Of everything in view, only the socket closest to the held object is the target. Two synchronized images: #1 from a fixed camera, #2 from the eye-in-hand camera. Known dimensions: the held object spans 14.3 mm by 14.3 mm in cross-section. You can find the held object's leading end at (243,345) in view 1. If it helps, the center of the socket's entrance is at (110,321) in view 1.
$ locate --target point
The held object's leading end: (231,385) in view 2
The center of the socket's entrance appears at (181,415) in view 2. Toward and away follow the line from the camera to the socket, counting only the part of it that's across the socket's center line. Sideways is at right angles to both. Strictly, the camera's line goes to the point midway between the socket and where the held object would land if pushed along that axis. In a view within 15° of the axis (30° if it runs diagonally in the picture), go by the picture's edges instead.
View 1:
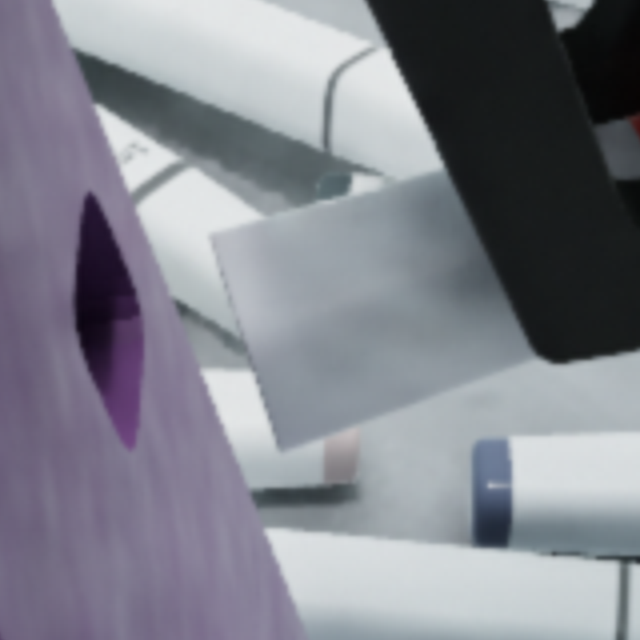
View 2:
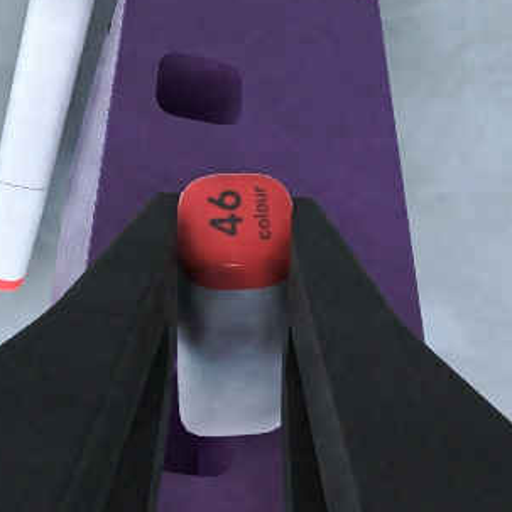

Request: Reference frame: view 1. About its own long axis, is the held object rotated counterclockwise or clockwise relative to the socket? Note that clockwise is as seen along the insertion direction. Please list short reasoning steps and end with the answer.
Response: Across its leading end, its midline runs from (221,277) to (267,416)
Matched to the socket, that would run from (222,282) to (265,411)
So it's rolled about 5° counterclockwise
Answer: counterclockwise

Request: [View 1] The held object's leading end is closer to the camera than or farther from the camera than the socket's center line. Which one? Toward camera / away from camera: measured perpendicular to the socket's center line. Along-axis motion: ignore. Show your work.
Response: View 1: leading end at (243,345), socket at (110,321)
View 2: leading end at (231,385), socket at (181,415)
Let g be the gap along the axis, d the offset away from view 1's camera, and s the offset downward in view 1
s ≈ 3.3 mm
In view 1 it looks 9.3 mm out along the axis: 0.97 g + 0.25 d = 9.3
In view 2 it looks 4.0 mm across the axis (right is positive): -0.93 d + 0.36 s = 4.0
Solving: g = 10.4 mm, d = -3.0 mm
Answer: closer

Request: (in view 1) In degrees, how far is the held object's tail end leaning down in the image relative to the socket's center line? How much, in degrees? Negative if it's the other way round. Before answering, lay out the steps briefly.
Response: Leading end at (243,345)
10 mm back along its center line: (371,303)
If it were straight, that would be at (375,324)
The difference has a component of 21.1 px up in the image
At about 13.4 px/mm, that's 21.1 / 13.4 = 1.6 mm
Its tail end leans asin(1.6 / 10) = 9° that way, so its leading end points down in the image
Answer: -9

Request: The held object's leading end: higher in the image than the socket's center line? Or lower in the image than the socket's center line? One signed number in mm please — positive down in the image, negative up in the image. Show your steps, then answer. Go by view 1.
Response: Leading end at (243,345), socket at (110,321)
Gap along the axis ≈ 10.4 mm
Pushed straight in, it lands at (107,366)
Its miss has a component of 44.1 px down in the image
Scale that way ≈ 13.26 px/mm
Offset = 44.1 / 13.26 = 3.3 mm
Answer: 3.3

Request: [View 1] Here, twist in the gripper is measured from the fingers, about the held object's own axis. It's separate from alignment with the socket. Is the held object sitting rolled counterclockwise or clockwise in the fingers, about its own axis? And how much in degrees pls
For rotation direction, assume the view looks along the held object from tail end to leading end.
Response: counterclockwise, 6°

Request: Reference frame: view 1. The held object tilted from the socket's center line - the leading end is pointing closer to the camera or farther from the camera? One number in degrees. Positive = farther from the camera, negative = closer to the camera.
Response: -12

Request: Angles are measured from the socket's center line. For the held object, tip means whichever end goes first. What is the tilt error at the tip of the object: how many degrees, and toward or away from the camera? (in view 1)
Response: 12° toward the camera
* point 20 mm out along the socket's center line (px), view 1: (368,280)
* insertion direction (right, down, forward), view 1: [-0.99, 0.16, 0.07]
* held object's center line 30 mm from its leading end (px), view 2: (234,253)
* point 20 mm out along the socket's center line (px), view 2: (217,348)
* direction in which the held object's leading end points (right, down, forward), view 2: [-0.02, 0.73, 0.68]
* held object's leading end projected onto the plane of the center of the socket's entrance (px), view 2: (211,417)
